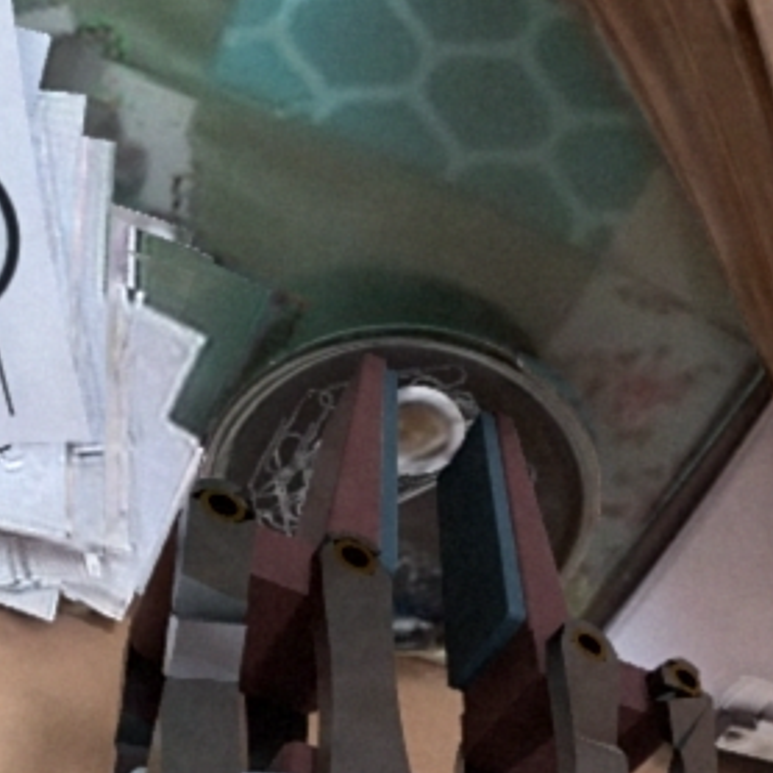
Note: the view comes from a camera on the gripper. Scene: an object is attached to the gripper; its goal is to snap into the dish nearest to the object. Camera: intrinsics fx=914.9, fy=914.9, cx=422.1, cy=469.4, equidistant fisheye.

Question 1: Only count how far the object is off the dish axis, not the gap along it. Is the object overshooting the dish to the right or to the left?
right
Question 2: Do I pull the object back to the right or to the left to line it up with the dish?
left
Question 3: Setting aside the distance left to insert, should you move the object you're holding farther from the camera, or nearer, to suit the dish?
Farther
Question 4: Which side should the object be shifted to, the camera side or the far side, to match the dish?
The far side, 25.0 mm.
